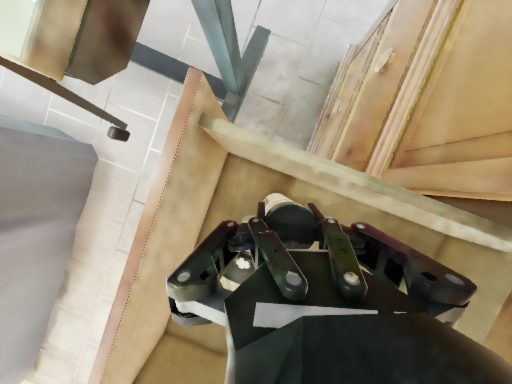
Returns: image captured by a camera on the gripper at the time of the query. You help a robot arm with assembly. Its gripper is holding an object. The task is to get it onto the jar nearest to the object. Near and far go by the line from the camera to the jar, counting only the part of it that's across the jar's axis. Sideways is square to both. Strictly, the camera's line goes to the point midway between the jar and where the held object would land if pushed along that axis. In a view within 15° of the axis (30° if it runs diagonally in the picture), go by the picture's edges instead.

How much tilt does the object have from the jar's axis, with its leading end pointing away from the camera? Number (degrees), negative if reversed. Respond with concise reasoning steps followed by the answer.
If it were straight, the object would be seen about 18° from end-on
It's seen about 23° from end-on
Its back end leans 23 - 18 = 5° further from the camera, so its leading end points nearer to the camera
=> -5
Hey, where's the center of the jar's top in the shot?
(284, 220)
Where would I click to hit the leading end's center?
(287, 225)
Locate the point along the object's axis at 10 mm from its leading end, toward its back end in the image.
(290, 229)
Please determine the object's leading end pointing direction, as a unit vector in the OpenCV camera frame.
[-0.01, -0.14, 0.99]
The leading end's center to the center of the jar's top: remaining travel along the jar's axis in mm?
Hard to tell from this far: roughly 10 to 29 mm. A closer look would help.
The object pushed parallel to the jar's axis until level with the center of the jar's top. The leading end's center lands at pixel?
(284, 219)
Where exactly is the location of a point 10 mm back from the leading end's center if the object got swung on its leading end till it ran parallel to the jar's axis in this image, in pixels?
(289, 229)
